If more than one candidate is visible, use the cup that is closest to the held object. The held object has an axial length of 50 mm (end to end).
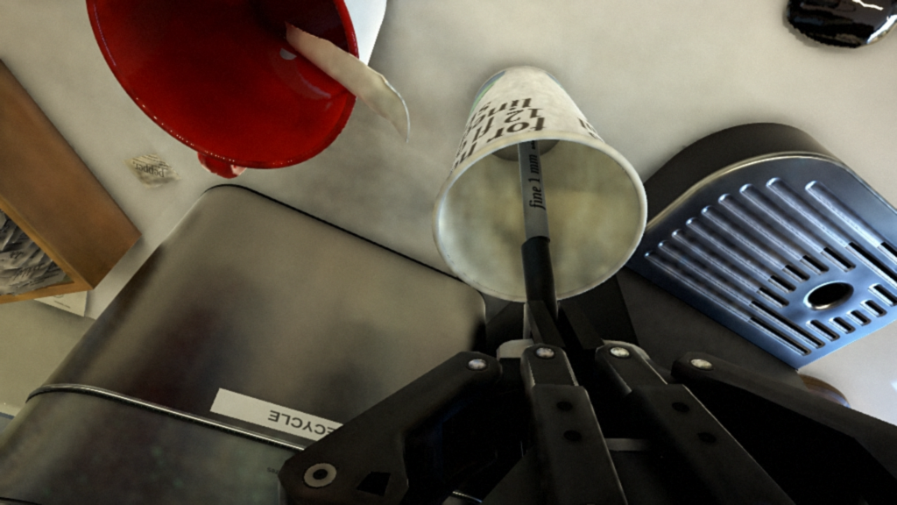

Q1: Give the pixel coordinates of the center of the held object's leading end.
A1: (534, 248)
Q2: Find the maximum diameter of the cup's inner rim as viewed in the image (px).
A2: 202
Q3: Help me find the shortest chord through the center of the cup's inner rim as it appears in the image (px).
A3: 157
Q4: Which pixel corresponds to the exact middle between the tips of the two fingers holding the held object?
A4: (546, 327)
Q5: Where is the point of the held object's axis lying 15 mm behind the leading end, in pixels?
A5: (538, 275)
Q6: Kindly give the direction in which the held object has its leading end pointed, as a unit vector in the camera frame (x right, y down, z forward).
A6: [0.02, -0.75, 0.66]
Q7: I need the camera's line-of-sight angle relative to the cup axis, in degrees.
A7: 38
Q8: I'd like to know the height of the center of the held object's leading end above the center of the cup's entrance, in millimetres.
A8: 4.1
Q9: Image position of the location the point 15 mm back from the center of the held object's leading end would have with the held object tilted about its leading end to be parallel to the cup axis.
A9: (538, 272)
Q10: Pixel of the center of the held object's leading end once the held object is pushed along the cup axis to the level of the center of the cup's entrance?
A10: (533, 241)
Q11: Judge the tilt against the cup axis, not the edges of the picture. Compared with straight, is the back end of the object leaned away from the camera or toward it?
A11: Away from the camera
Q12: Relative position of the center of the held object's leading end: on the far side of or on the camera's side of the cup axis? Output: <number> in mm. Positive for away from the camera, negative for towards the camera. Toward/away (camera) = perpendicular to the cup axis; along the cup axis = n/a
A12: 5.7
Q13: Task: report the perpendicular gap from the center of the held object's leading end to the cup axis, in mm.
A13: 5.9
